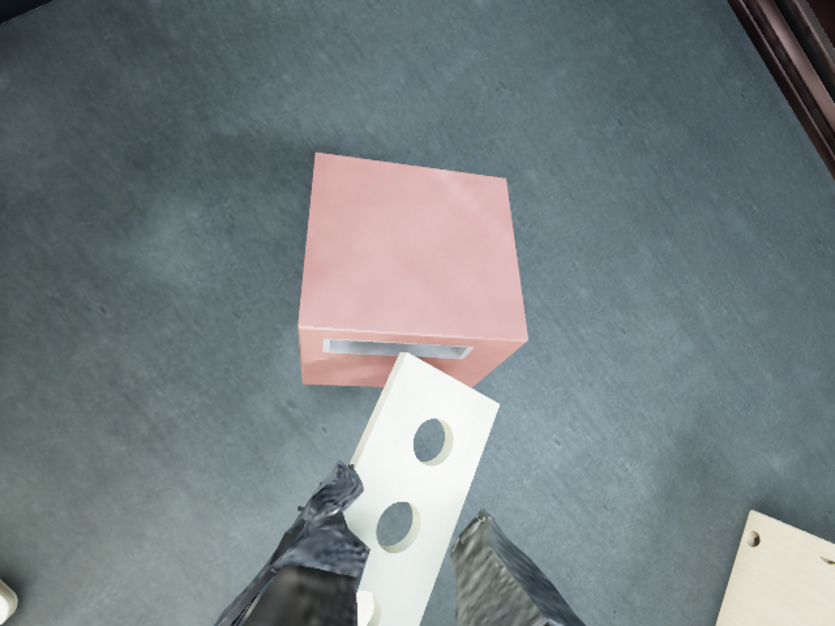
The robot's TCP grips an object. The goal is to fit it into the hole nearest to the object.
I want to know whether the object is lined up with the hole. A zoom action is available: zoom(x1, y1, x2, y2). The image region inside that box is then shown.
zoom(230, 186, 670, 626)
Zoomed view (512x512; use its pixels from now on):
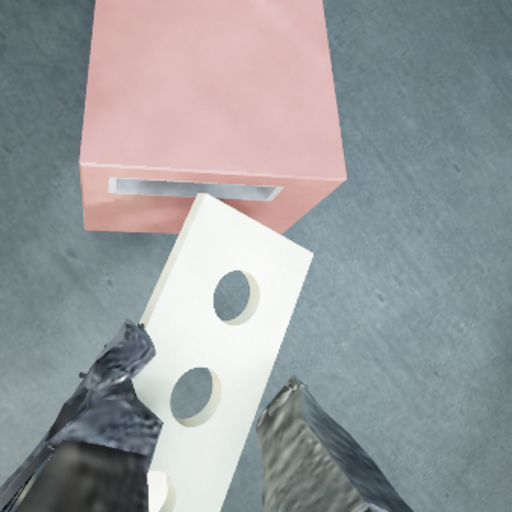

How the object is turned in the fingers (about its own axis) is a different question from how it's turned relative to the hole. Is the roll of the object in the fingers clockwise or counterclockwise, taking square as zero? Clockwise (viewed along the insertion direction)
Clockwise

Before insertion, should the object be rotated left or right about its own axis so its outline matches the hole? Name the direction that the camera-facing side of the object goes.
Left

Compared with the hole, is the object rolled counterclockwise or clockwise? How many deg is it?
Clockwise, 20°

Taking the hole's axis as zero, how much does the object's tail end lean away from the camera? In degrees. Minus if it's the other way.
7

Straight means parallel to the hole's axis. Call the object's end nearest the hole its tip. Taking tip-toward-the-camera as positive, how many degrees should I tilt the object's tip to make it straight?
-7 degrees

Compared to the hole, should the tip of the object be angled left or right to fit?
Left.

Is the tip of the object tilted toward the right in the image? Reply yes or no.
yes

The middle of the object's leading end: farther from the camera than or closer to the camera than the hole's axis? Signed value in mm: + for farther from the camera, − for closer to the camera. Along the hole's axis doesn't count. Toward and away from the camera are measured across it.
-1

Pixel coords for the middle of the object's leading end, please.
[258, 224]

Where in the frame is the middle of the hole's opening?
[195, 189]

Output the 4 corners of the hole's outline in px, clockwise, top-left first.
[116, 178], [277, 187], [265, 200], [115, 192]

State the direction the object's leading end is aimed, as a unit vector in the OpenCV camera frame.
[0.40, -0.88, 0.27]

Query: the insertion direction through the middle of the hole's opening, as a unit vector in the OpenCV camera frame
[-0.02, -0.91, 0.42]

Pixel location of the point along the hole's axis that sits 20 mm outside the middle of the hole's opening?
[196, 281]

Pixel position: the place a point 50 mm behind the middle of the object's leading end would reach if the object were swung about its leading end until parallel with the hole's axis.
[274, 504]

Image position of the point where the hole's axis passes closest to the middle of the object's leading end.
[196, 226]
